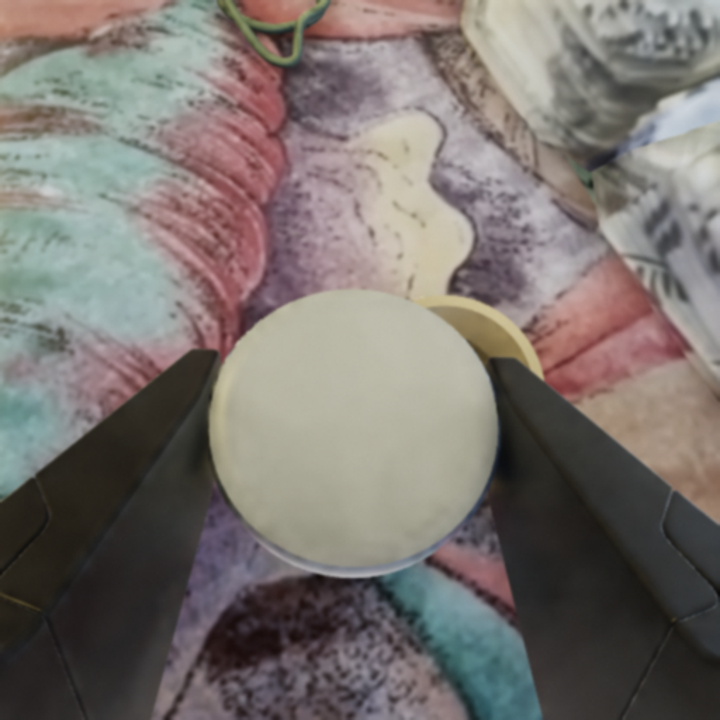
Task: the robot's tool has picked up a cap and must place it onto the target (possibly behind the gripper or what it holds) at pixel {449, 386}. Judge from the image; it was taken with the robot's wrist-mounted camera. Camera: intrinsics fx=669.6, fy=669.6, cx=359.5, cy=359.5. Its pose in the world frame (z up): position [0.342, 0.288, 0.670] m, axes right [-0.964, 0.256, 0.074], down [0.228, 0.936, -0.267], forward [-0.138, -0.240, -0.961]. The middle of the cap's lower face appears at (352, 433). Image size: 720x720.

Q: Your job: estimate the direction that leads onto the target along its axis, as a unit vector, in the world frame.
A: [0.00, 0.00, -1.00]
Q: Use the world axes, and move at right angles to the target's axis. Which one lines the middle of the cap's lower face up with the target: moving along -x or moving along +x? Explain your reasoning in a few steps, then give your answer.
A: Move right ≈ 17.7 mm, along [-0.97, 0.26, 0.00]
Move down in the image ≈ -11.0 mm, along [0.26, 0.97, 0.00]
x: 17.7 × -0.97 + -11.0 × 0.26 = -20.0 mm
Answer: -x
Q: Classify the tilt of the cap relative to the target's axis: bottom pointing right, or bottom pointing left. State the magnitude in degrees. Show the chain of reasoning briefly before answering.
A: Bottom at (352, 433)
10 mm back along its center line: (355, 412)
If it were straight, that would be at (357, 421)
The difference has a component of 2.6 px left
At about 7.74 px/mm, that's 2.6 / 7.74 = 0.3 mm
Its tail end leans asin(0.3 / 10) = 2° that way, so its bottom points right
Answer: Right, 2°
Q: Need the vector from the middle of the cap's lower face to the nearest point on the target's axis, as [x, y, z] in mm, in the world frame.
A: [-20.0, -6.1, 0.0]
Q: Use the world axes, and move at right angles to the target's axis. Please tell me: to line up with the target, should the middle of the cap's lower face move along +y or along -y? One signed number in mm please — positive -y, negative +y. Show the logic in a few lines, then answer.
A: Move right ≈ 17.7 mm, along [-0.97, 0.26, 0.00]
Move down in the image ≈ -11.0 mm, along [0.26, 0.97, 0.00]
y: 17.7 × 0.26 + -11.0 × 0.97 = -6.1 mm
Answer: 6.1
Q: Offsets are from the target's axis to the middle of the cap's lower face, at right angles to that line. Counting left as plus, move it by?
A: -17.7 mm
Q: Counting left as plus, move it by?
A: -17.7 mm
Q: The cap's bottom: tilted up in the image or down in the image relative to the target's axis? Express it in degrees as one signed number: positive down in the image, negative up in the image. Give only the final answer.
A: 7
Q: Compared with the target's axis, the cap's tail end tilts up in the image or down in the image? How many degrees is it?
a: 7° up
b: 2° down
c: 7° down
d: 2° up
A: a
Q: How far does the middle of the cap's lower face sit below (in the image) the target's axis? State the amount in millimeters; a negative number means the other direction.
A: 11.0
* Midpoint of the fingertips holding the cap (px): (342, 382)
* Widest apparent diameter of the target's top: 198 px
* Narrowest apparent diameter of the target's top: 186 px
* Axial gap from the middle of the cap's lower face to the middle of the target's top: 16.2 mm
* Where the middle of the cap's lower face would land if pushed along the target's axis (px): (346, 449)
